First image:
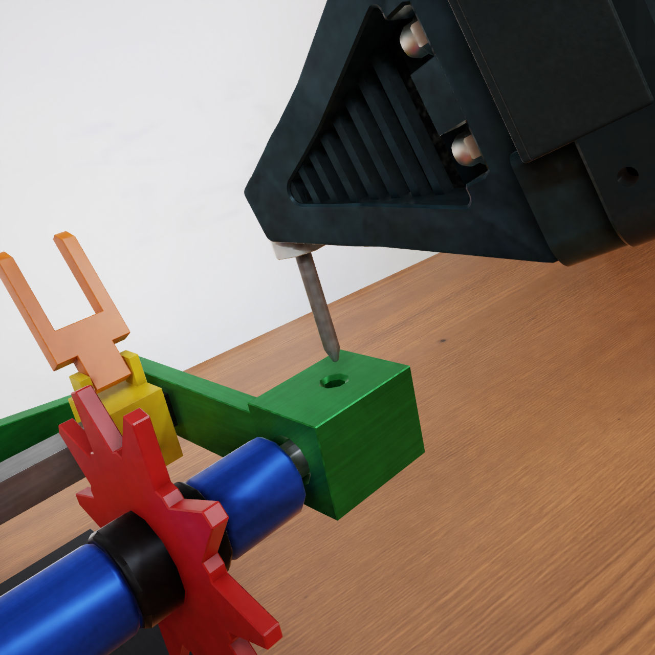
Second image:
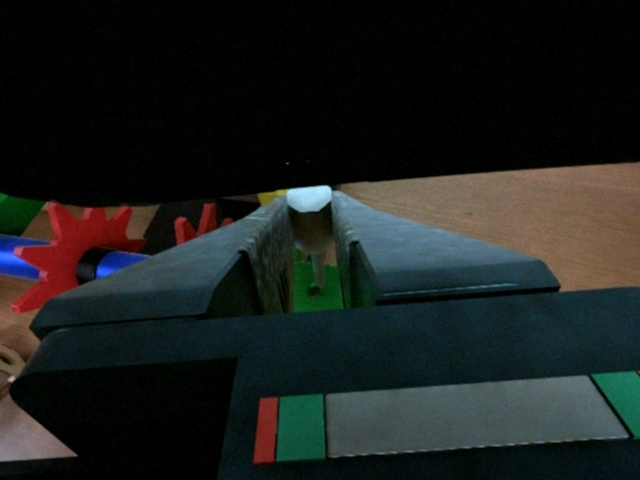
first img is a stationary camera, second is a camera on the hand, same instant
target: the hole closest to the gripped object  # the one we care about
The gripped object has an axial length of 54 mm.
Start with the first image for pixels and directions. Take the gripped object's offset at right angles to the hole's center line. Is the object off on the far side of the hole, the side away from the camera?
Yes

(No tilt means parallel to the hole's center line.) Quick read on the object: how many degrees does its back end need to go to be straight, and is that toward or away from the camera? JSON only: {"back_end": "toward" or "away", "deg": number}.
{"back_end": "toward", "deg": 4.8}

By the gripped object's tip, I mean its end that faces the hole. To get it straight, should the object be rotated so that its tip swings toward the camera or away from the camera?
Away from the camera

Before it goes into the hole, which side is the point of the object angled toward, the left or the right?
It's angled toward the right.

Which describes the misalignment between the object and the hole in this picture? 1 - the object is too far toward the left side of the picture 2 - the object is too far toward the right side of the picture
2
